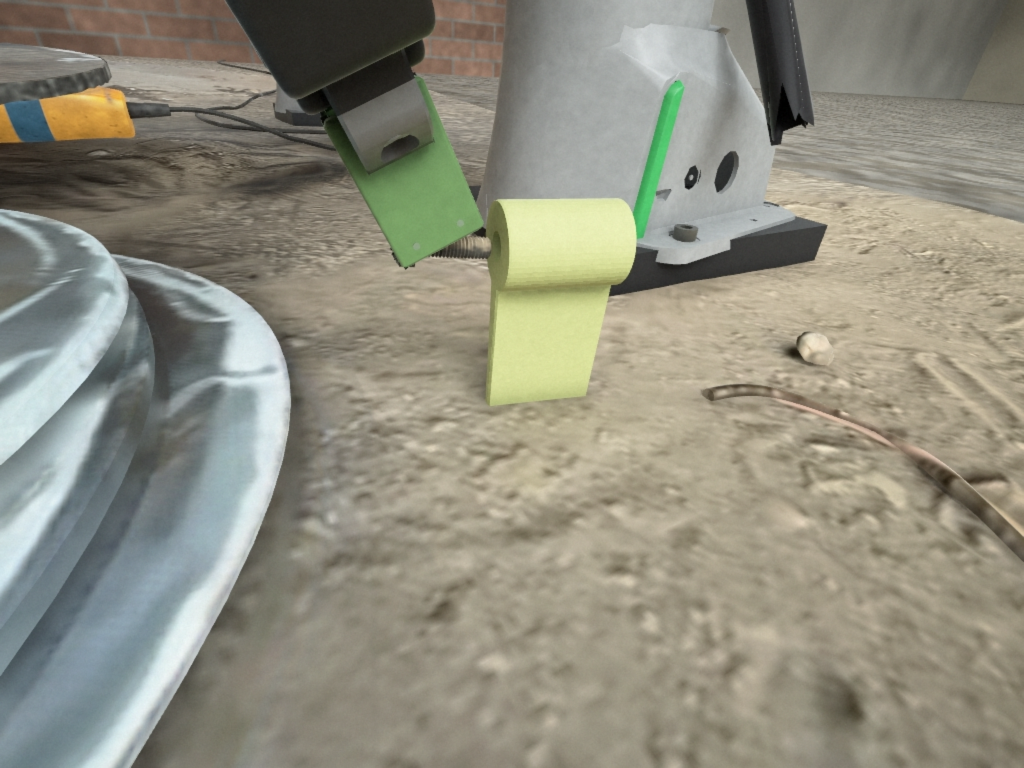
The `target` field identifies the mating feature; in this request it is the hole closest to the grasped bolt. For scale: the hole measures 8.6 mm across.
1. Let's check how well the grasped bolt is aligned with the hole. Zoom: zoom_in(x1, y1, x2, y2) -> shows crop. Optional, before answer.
zoom_in(430, 190, 530, 290)
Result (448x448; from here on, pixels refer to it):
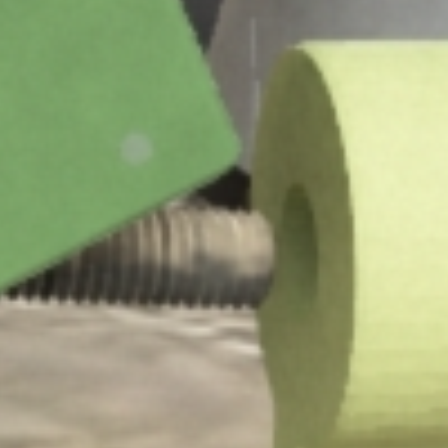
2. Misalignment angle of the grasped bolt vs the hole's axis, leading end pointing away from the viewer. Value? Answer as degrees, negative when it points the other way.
2
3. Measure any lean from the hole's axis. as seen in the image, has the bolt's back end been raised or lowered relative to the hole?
it's been raised.
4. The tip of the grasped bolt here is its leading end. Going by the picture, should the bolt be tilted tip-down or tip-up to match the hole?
tip-up
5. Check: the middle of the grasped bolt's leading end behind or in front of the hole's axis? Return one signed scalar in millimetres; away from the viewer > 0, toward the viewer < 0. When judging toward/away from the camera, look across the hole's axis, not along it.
0.2
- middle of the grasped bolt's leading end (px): (263, 261)
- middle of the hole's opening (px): (298, 254)
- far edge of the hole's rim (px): (280, 255)
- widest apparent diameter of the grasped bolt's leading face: 101 px
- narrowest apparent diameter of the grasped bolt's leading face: 28 px
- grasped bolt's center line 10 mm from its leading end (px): (103, 254)
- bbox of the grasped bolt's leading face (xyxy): [249, 210, 277, 311]
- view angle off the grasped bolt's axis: 73°
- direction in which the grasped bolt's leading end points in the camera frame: [0.94, -0.05, 0.33]
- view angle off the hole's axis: 74°
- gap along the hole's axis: 2.2 mm
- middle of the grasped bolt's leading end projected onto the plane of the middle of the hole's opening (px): (298, 260)
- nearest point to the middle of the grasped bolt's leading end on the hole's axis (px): (263, 255)
